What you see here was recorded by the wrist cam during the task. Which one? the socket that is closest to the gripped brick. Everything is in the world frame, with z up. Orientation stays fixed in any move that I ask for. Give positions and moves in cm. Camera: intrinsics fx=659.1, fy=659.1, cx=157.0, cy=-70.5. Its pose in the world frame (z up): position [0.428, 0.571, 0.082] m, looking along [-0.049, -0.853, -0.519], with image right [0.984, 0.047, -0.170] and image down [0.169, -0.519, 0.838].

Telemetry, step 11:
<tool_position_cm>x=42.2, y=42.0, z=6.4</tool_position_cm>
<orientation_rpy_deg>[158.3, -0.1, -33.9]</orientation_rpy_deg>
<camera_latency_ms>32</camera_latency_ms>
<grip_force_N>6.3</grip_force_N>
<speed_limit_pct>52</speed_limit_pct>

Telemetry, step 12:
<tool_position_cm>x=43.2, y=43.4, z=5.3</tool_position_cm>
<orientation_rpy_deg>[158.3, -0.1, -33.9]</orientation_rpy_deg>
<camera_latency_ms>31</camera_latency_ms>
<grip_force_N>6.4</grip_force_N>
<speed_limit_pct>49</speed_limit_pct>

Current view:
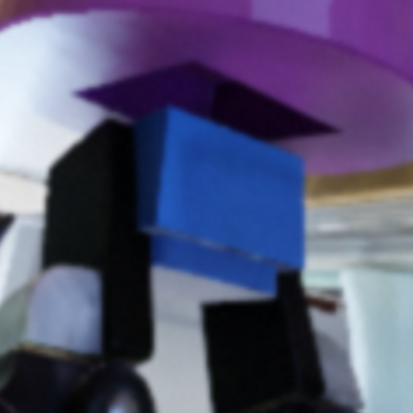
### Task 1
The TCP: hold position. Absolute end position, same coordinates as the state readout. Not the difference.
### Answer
x=43.2, y=43.4, z=5.3
